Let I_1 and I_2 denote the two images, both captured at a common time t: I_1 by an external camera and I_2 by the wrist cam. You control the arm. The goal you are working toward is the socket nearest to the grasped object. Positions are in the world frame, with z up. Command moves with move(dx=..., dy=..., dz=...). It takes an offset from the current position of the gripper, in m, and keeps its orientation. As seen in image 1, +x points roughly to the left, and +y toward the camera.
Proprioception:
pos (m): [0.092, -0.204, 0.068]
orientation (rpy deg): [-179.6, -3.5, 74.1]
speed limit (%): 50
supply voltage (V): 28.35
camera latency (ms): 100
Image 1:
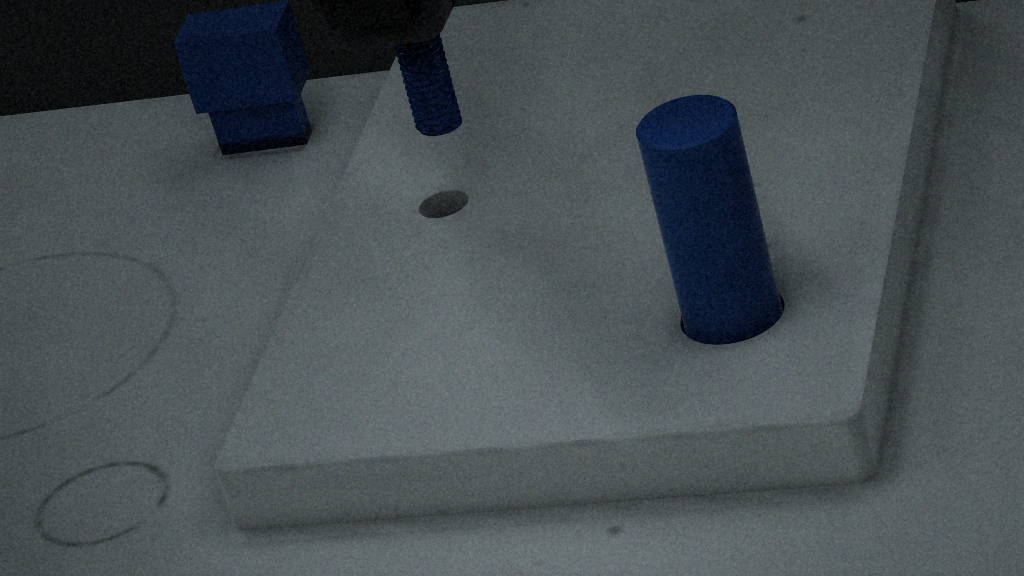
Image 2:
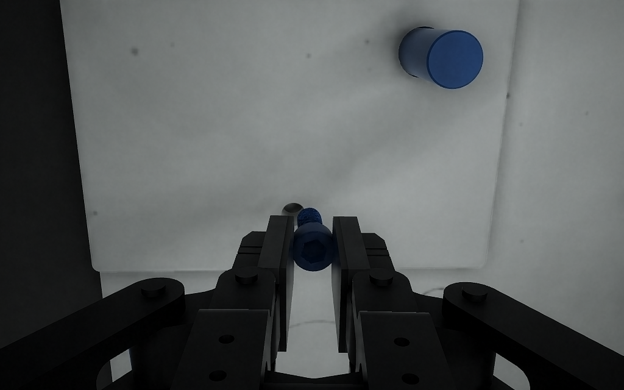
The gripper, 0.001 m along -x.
move(dx=-0.001, dy=0.000, dz=0.000)
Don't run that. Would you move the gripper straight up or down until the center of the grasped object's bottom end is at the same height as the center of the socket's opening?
move(dx=0.000, dy=0.000, dz=-0.019)
